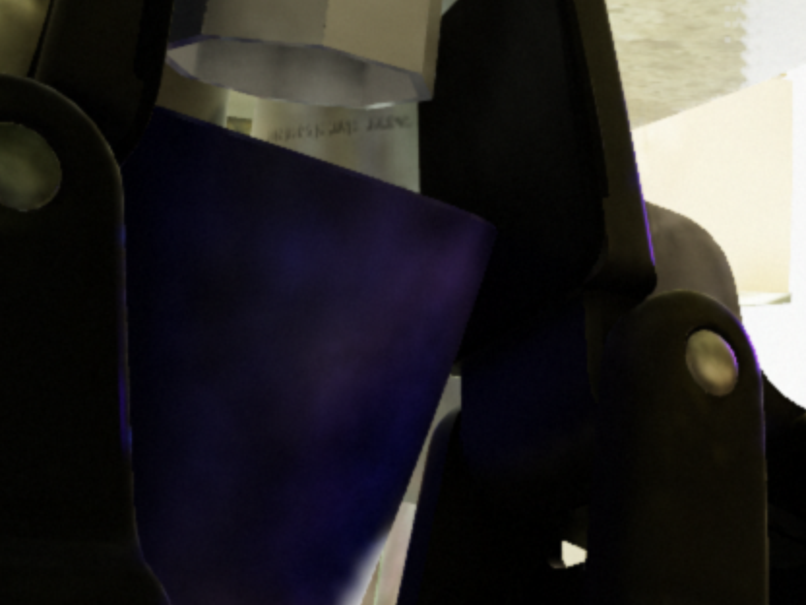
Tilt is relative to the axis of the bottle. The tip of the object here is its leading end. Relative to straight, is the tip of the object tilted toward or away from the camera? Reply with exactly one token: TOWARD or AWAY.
TOWARD

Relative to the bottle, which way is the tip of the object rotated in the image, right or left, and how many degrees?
Right, 10.5 degrees
